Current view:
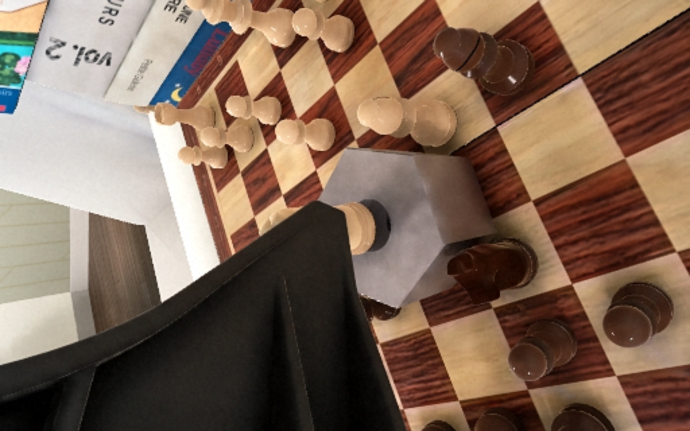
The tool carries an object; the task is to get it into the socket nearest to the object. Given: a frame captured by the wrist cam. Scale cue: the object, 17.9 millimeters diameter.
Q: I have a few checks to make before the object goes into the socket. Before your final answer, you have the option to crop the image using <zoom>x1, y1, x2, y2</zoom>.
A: <zoom>290, 140, 430, 280</zoom>
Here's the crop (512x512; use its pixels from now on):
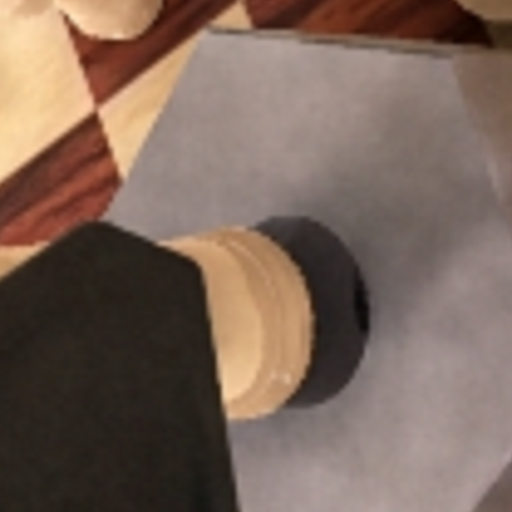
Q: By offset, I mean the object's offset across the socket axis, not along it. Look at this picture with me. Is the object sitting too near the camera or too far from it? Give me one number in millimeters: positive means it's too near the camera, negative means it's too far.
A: -2 mm
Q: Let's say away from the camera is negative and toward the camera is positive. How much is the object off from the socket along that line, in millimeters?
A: -2 mm
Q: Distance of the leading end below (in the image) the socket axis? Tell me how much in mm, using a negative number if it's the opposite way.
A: 0
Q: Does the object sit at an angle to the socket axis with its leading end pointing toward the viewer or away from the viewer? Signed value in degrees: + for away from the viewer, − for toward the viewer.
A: -1
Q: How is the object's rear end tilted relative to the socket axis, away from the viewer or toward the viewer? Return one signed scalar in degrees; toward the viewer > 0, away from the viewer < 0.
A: -1
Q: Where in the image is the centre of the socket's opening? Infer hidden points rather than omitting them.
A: [291, 311]
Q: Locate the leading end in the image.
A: [244, 322]
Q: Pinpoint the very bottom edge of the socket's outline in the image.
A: [304, 407]
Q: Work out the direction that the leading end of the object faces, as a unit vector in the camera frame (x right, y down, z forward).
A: [0.69, -0.06, 0.72]
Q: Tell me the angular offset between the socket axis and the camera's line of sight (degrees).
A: 40
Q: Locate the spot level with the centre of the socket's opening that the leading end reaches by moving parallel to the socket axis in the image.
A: [277, 317]
